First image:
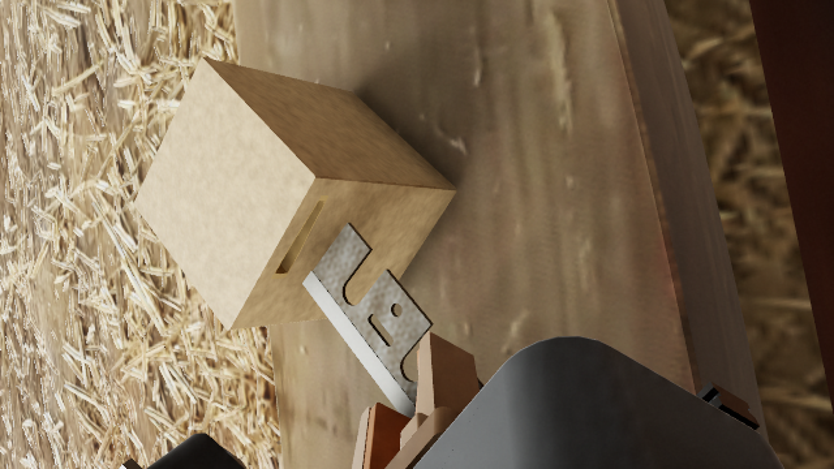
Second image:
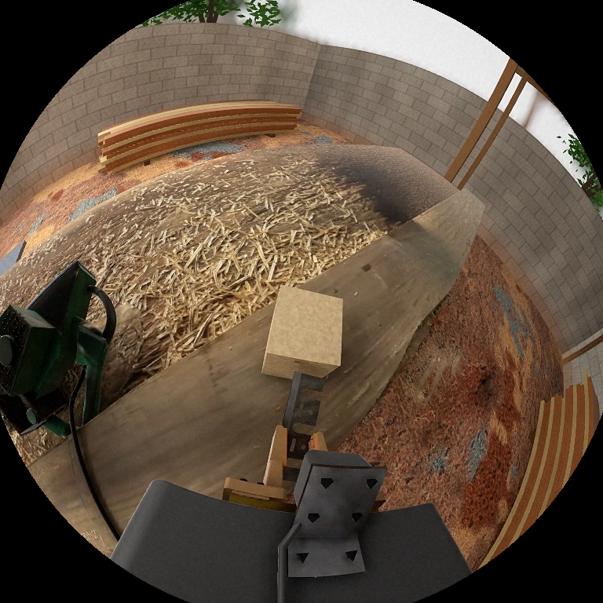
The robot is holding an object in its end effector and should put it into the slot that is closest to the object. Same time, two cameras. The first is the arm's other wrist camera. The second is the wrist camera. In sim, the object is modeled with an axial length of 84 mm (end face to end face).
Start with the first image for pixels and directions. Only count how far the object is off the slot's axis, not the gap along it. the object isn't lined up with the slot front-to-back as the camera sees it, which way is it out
back, away from the camera

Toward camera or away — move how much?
2.5 mm toward the camera.

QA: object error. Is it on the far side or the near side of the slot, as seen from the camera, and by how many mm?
Far side, 2.5 mm

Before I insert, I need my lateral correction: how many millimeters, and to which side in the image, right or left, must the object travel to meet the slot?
2.4 mm, left

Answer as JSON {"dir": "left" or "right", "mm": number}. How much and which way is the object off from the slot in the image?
{"dir": "right", "mm": 2.4}

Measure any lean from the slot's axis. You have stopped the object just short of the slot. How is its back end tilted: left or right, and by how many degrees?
Left, 3°

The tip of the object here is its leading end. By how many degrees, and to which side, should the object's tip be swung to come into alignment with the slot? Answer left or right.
3 degrees, left

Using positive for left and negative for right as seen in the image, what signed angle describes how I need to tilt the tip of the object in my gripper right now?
3°

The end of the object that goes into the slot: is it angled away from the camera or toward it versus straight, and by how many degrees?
Toward the camera, 4°

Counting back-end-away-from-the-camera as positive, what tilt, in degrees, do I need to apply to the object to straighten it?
-4 degrees

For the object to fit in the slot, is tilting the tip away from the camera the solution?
Yes
